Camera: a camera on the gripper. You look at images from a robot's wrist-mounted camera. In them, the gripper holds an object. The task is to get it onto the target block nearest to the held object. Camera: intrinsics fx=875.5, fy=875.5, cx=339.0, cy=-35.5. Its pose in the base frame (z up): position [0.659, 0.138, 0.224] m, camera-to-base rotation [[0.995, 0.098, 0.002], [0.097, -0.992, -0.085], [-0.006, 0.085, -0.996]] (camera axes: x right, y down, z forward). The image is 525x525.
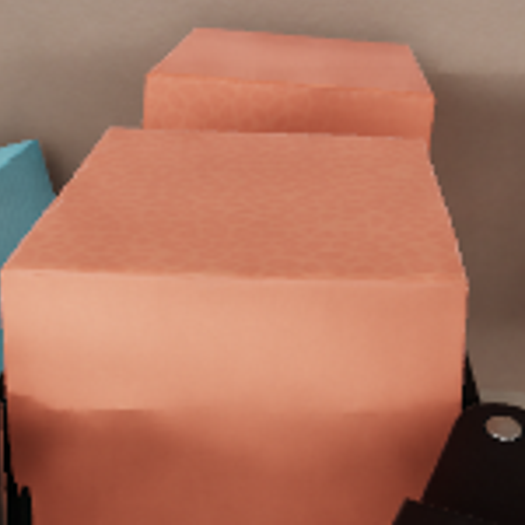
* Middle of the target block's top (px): [275, 231]
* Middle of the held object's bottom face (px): [266, 272]
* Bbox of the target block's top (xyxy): [121, 68, 434, 388]
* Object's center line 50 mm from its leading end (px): [236, 444]
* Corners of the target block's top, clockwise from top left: [144, 68], [434, 96], [402, 388], [121, 361]
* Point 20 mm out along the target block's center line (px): [267, 272]
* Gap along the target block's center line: 9 mm
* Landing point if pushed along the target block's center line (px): [270, 253]
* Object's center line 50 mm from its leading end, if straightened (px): [235, 425]
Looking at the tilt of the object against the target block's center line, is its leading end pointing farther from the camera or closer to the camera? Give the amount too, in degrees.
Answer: Closer, 3°
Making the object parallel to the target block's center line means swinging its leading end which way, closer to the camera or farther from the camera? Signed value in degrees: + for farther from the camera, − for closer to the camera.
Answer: 3
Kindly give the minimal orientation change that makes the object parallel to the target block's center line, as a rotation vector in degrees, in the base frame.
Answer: [-3, 0, 0]
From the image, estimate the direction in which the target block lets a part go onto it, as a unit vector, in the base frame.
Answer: [0.00, 0.00, -1.00]
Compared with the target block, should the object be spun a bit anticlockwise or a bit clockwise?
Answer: clockwise
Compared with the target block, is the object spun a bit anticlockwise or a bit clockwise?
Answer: anticlockwise
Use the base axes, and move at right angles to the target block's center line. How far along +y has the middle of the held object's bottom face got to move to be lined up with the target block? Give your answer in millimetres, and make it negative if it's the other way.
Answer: 5
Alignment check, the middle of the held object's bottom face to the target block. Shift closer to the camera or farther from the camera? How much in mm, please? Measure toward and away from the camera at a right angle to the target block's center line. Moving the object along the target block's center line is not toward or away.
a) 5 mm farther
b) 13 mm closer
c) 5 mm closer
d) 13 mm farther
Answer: c
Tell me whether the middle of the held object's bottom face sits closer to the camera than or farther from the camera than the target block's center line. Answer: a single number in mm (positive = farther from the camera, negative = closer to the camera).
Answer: 5
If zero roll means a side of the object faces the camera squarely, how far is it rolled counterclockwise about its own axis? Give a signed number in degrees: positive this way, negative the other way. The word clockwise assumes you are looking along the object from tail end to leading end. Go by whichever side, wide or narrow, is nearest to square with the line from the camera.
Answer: 9
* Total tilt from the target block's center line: 3°
